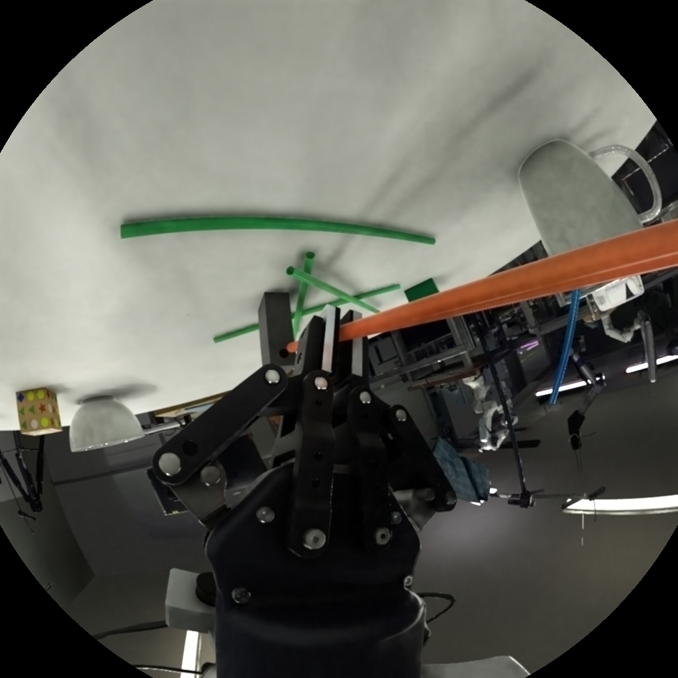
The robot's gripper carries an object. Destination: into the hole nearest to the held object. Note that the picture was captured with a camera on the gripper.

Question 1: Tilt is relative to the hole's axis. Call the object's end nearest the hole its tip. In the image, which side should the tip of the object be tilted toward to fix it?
Right
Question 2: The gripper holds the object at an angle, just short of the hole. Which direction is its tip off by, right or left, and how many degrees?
Left, 1.7 degrees
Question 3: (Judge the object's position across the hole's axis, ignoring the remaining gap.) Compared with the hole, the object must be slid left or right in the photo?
Left
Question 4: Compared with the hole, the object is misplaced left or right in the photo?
Right
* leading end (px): (291, 347)
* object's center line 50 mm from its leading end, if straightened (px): (310, 326)
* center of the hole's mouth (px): (283, 353)
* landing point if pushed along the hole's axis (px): (287, 352)
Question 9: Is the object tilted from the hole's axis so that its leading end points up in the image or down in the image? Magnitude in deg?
up, 11.7°
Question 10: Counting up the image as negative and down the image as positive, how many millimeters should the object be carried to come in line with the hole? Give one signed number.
+1.5 mm
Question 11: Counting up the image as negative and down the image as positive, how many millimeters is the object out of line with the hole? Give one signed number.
-1.5 mm
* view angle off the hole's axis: 19.9°
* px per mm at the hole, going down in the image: 1.1
